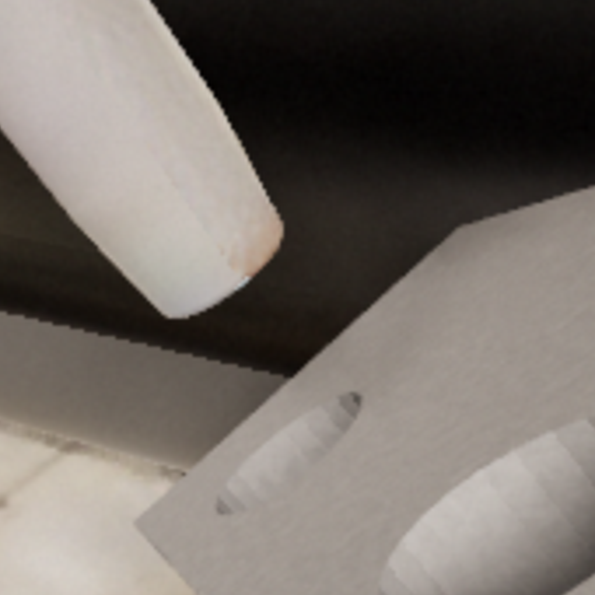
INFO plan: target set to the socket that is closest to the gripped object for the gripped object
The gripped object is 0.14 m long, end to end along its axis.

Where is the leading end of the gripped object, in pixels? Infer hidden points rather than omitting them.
[225, 279]
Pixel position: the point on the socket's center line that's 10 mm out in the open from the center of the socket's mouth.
[219, 379]
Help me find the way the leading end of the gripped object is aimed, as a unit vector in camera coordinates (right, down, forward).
[0.61, 0.69, 0.38]
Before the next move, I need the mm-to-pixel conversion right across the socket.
10.2
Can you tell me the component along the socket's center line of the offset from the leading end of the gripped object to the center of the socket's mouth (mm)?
17.6
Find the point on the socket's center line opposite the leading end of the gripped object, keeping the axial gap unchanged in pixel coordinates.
[168, 319]
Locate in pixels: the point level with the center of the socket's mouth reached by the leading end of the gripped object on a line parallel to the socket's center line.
[349, 430]
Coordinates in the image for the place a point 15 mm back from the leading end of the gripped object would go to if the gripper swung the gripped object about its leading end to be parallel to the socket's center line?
[111, 142]
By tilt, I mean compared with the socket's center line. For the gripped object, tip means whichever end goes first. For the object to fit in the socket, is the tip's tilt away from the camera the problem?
Yes
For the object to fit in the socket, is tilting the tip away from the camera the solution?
No
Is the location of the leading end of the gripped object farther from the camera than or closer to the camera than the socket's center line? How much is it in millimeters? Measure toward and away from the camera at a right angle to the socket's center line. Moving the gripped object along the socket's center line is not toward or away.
7.4 mm closer
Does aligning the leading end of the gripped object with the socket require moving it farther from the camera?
Yes
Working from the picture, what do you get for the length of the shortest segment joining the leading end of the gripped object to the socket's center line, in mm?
9.6
